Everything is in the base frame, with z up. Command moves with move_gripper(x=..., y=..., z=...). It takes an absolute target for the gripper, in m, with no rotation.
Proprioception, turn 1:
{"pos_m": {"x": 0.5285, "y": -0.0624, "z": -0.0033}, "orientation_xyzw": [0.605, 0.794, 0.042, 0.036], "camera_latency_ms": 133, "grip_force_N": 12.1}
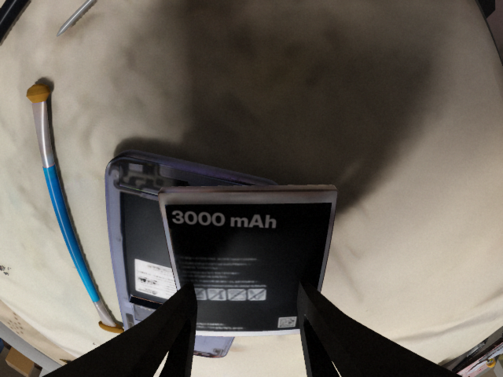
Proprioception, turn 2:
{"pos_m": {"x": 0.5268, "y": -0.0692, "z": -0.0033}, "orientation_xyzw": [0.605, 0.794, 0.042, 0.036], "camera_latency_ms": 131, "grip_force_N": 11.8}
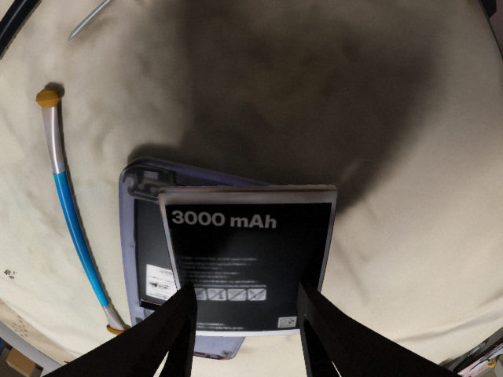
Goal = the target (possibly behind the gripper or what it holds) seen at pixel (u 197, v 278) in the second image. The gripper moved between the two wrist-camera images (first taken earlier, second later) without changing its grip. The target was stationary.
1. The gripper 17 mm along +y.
move_gripper(x=0.5268, y=-0.0522, z=-0.0033)
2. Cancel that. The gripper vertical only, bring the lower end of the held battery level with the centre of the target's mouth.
move_gripper(x=0.5268, y=-0.0692, z=-0.0152)
